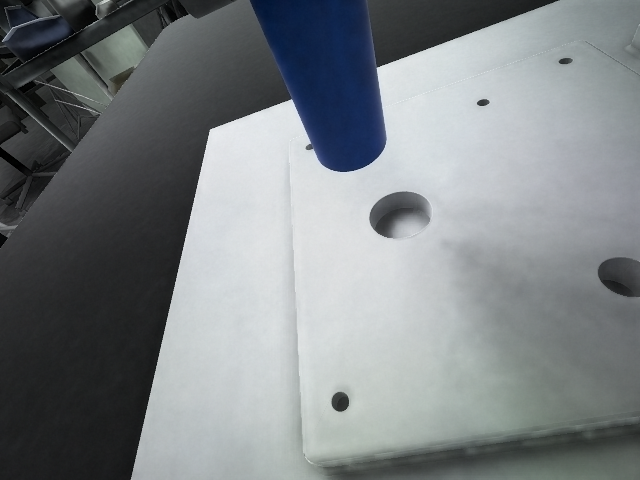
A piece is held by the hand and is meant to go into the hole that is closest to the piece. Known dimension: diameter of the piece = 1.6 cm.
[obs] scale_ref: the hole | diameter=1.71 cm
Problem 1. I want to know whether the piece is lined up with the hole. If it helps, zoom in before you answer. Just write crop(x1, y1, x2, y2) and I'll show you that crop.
crop(170, 0, 520, 350)
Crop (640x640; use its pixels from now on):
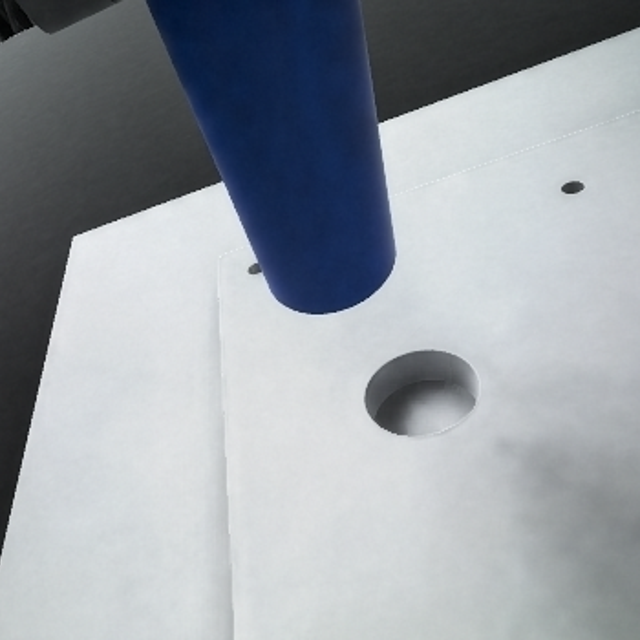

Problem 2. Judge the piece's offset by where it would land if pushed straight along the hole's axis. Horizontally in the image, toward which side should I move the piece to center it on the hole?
The right.

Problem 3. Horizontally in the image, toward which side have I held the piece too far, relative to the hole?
The left.

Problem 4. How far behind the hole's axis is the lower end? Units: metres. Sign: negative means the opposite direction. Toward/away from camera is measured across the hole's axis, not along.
0.000

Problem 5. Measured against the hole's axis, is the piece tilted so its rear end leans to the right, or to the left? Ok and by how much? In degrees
right, 1°

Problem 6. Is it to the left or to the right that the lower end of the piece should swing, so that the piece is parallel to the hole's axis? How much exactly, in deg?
right, 1°

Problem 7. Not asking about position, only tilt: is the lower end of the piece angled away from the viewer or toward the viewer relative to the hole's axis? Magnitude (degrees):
away, 10°

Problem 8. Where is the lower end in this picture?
[330, 264]

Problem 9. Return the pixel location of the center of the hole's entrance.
[420, 390]

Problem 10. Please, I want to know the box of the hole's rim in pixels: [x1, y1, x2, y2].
[365, 350, 478, 435]

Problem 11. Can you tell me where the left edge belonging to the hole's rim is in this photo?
[365, 404]

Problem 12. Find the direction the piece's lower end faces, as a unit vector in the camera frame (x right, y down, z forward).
[0.28, 0.45, 0.85]

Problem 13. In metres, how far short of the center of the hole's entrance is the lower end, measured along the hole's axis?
0.028 m

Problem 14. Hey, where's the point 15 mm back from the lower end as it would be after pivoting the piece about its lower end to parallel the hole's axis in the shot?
[295, 147]

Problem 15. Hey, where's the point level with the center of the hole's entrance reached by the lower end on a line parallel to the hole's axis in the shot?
[372, 405]
